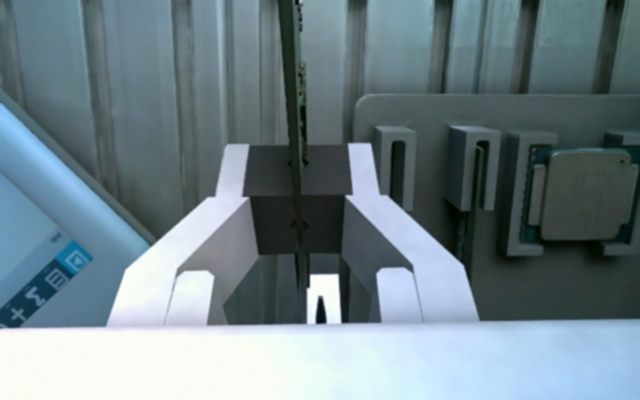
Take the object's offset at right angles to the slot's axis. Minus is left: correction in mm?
6.1 mm
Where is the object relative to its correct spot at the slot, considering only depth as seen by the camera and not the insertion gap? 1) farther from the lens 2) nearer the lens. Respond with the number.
1
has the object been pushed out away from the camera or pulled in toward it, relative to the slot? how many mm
pushed out away from the camera, 1.5 mm
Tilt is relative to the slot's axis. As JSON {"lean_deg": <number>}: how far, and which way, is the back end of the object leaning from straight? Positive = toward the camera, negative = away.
{"lean_deg": 11}
